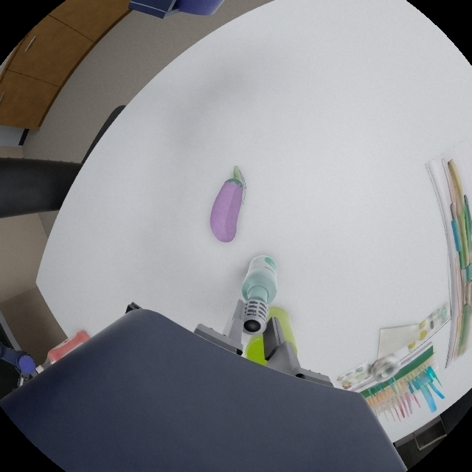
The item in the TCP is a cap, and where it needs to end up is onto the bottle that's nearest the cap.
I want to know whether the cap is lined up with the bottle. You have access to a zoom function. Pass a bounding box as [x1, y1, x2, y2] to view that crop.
[210, 260, 310, 360]
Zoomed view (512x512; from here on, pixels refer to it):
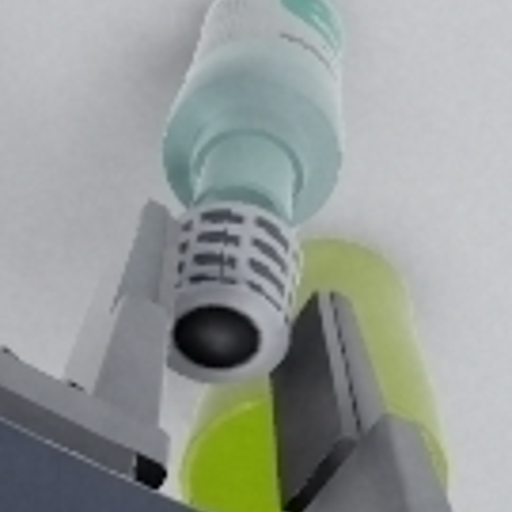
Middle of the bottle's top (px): (238, 224)
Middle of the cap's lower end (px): (230, 258)
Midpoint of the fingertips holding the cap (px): (225, 291)
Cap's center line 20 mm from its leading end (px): (218, 326)
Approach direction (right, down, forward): [0.19, -0.17, 0.97]
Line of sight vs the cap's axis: 38 degrees
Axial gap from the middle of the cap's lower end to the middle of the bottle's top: 8 mm
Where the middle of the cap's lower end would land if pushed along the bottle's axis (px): (234, 238)
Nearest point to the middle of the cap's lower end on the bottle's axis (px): (234, 244)
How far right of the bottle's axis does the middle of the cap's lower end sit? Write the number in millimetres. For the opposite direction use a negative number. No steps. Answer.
0
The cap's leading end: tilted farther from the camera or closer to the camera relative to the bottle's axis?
Closer
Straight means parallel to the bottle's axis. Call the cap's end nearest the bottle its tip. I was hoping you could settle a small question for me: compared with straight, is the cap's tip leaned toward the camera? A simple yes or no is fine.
Yes
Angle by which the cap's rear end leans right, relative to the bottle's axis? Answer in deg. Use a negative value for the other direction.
1
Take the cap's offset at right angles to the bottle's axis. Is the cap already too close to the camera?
No
